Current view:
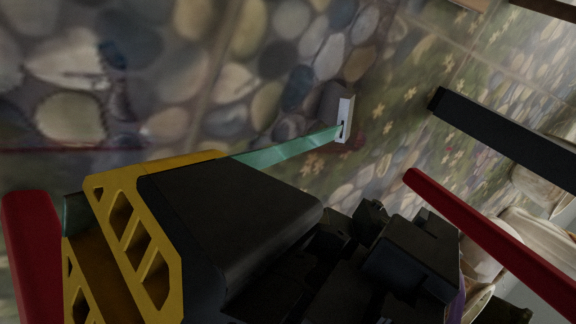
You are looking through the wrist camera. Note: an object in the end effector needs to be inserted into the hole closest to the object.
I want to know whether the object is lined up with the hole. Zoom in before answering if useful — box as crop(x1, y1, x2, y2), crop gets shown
crop(290, 70, 390, 170)
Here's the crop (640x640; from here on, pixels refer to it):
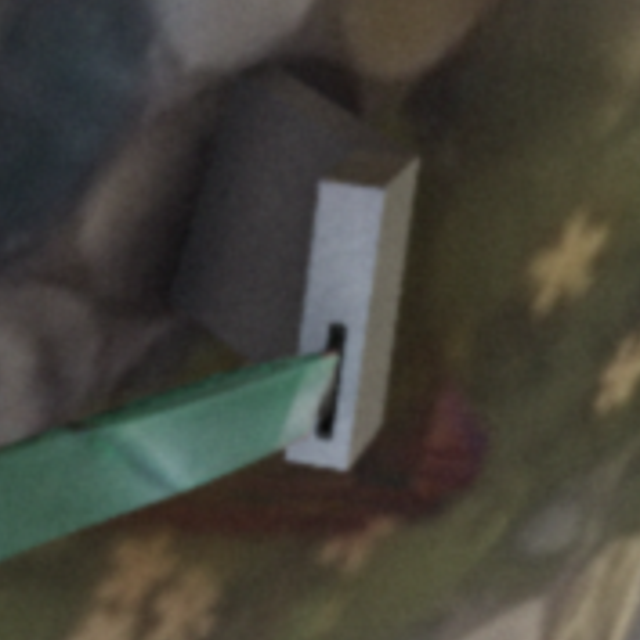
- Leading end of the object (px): (319, 393)
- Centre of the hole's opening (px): (330, 382)
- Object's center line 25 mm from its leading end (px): (272, 408)
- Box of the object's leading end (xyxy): [298, 346, 341, 440]
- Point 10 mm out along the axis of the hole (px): (317, 397)
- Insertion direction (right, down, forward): [0.32, -0.30, 0.90]
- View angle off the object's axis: 17°
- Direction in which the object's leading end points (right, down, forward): [0.40, -0.16, 0.90]
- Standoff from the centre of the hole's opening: 1.3 mm
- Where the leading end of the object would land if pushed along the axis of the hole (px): (321, 391)
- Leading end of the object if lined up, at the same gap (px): (329, 383)
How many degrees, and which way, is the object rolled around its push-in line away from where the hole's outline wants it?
12° clockwise.
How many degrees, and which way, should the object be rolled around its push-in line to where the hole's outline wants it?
12° counterclockwise.
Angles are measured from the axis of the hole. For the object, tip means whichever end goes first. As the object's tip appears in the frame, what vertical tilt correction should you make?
Tip tilted up
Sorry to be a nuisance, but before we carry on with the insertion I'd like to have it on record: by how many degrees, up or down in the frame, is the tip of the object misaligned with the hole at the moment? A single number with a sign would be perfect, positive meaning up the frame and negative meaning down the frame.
-8°
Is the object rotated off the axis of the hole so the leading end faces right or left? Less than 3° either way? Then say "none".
Right
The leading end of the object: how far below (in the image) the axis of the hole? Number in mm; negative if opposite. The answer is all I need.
1.7
